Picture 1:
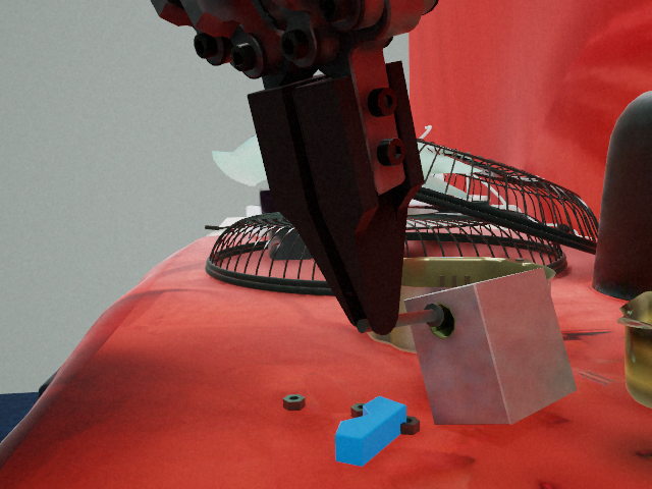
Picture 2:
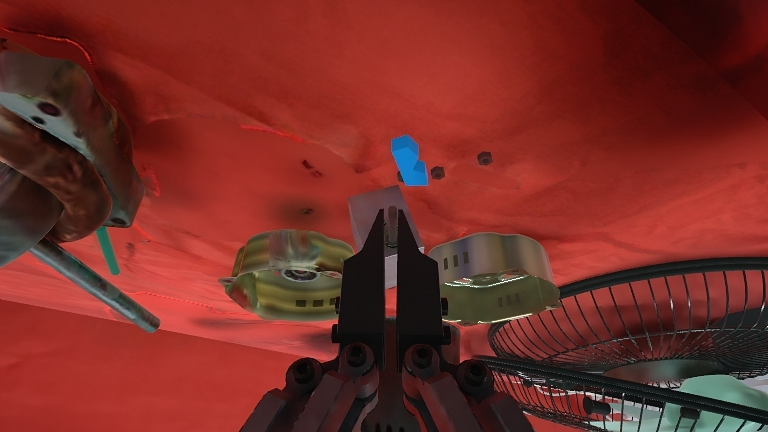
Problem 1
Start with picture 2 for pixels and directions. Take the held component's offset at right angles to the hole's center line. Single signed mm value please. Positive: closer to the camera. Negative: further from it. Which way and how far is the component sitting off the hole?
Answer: 2

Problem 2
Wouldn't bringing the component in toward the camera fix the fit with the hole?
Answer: No

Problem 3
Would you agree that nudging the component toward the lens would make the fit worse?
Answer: Yes

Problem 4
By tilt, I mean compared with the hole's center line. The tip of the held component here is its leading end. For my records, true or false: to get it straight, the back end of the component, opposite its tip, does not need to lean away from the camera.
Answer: False
